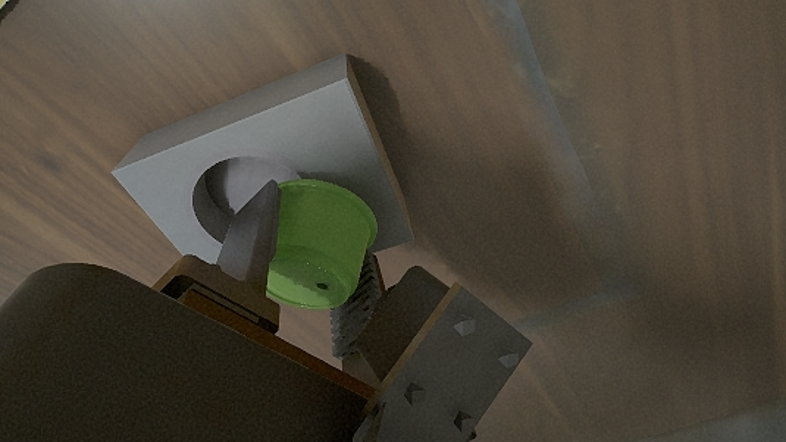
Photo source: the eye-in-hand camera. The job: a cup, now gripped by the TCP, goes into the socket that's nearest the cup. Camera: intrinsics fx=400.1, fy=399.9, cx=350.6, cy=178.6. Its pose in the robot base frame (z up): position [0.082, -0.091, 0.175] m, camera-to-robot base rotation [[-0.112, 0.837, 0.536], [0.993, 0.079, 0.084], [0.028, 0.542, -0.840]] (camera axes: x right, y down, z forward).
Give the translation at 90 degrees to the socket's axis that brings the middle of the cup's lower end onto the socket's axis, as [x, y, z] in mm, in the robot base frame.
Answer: [2.7, -28.0, 0.0]
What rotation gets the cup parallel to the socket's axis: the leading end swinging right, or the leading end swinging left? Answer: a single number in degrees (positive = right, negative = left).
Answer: -8
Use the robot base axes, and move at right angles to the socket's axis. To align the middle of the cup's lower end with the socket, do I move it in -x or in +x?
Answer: +x
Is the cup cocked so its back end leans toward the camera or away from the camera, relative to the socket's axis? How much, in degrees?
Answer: away, 15°
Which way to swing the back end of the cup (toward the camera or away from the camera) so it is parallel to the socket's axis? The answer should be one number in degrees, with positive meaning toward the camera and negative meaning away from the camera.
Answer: 15
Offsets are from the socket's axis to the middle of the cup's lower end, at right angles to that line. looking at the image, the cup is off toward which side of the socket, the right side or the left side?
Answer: the right side
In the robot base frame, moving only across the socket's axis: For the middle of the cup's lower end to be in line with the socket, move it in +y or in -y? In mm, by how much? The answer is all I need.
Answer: -y, 28.0 mm
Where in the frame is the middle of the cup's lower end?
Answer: (318, 219)
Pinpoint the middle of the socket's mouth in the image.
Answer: (254, 209)
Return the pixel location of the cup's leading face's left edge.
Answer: (261, 203)
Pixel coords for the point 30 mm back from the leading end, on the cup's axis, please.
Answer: (300, 282)
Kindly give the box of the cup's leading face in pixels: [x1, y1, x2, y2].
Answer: [261, 178, 377, 253]
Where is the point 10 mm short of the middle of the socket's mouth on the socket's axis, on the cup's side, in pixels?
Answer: (250, 223)
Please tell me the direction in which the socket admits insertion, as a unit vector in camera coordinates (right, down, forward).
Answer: [-0.03, -0.54, 0.84]
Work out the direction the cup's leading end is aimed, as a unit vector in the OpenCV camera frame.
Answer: [0.17, -0.71, 0.68]
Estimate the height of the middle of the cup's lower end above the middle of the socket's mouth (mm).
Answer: 7.7 mm
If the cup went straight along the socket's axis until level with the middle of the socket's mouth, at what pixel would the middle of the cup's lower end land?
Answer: (319, 208)
